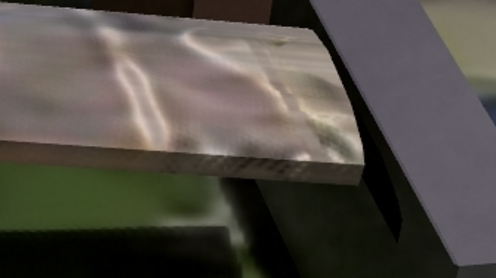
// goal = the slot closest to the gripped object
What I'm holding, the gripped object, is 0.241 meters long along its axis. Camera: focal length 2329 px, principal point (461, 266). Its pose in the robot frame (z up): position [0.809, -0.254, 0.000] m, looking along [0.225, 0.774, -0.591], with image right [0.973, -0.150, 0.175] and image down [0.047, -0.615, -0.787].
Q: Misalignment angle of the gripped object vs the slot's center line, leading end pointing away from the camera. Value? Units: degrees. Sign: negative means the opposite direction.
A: 0
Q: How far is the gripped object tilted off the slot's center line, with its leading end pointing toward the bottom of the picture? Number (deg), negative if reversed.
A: 7
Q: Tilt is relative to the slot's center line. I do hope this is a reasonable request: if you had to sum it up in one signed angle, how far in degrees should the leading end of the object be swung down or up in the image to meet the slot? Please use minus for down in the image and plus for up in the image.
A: +7°
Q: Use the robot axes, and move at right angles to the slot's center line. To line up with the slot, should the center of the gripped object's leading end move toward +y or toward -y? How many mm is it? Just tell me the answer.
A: 8 mm -y
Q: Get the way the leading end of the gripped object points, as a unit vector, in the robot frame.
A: [0.99, 0.13, -0.10]
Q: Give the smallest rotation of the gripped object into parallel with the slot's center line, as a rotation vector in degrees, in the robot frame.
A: [1, -6, 4]
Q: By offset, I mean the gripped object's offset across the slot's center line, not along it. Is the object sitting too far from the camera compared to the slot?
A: Yes
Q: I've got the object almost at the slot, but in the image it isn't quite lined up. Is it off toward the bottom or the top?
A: top
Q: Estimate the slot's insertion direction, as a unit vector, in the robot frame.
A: [0.98, 0.20, 0.00]
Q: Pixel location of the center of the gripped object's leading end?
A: (334, 95)
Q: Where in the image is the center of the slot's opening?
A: (361, 147)
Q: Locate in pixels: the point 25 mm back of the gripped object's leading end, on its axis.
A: (207, 86)
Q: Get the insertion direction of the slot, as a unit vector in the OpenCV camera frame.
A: [0.92, -0.07, 0.37]
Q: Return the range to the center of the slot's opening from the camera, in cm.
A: 44.4 cm
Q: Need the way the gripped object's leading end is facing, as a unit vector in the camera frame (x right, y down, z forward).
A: [0.92, 0.04, 0.38]
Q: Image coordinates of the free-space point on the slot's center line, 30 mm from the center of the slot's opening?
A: (209, 156)
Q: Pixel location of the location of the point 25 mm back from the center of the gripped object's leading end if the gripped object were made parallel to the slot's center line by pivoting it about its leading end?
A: (207, 102)
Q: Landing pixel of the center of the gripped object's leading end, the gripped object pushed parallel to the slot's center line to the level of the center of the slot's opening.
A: (354, 94)
